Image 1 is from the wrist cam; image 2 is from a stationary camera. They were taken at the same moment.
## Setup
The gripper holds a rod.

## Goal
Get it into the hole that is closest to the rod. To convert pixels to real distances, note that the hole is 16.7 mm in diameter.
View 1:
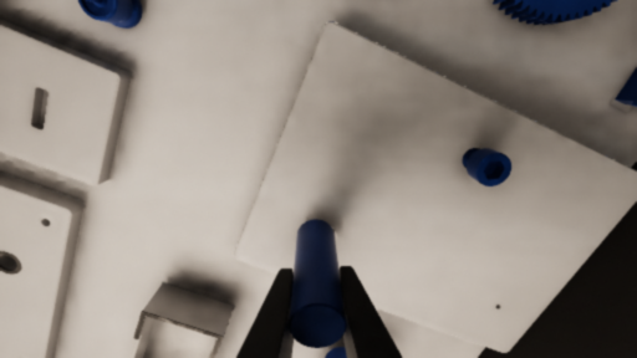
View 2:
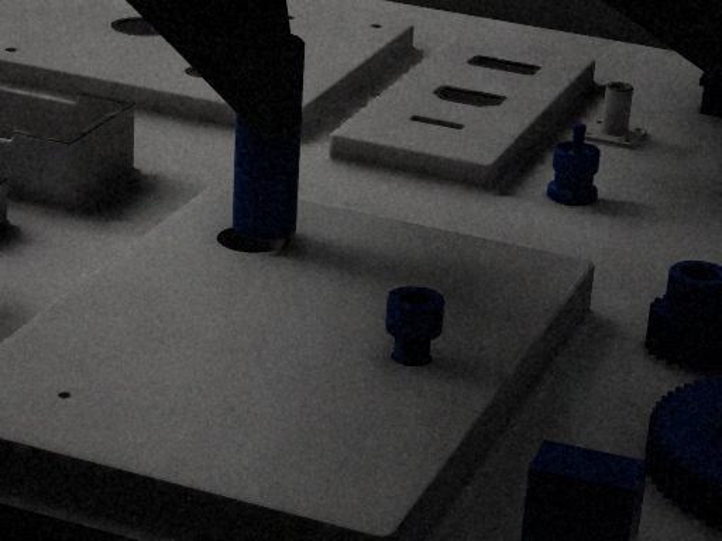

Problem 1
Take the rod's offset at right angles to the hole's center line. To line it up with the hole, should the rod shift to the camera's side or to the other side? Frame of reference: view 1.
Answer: the other side

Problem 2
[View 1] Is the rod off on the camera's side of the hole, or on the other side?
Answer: the camera's side

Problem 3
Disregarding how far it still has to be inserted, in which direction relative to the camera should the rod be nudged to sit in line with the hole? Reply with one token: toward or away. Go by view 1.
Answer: away
